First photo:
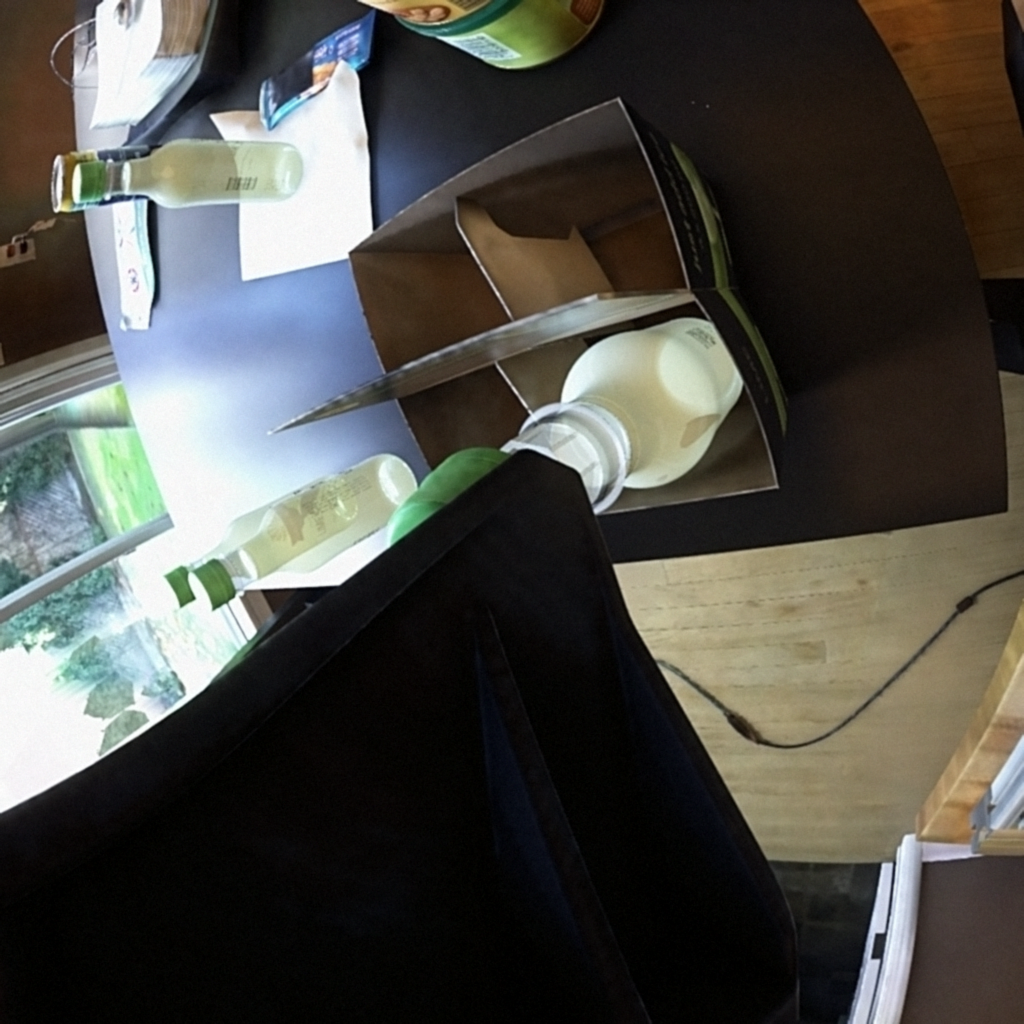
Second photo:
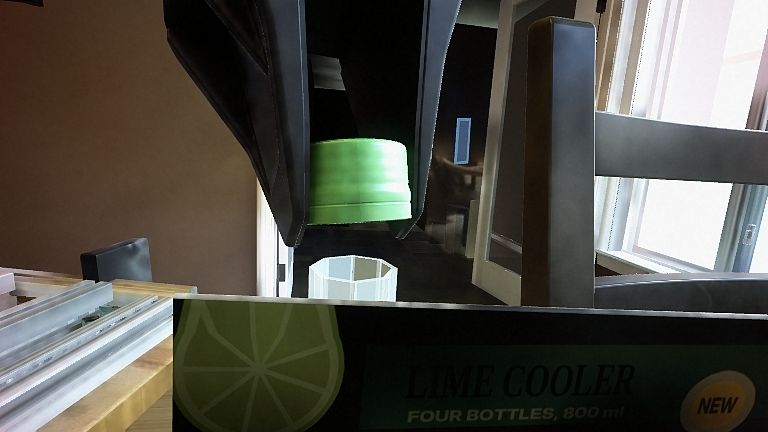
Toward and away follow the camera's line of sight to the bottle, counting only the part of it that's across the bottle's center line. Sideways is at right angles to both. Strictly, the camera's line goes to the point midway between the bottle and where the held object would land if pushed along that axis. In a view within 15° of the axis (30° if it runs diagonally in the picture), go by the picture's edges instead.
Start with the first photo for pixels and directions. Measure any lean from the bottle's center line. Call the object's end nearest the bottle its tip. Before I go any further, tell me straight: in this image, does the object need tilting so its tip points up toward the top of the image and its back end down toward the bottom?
No
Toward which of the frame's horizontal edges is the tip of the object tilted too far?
Toward the top edge
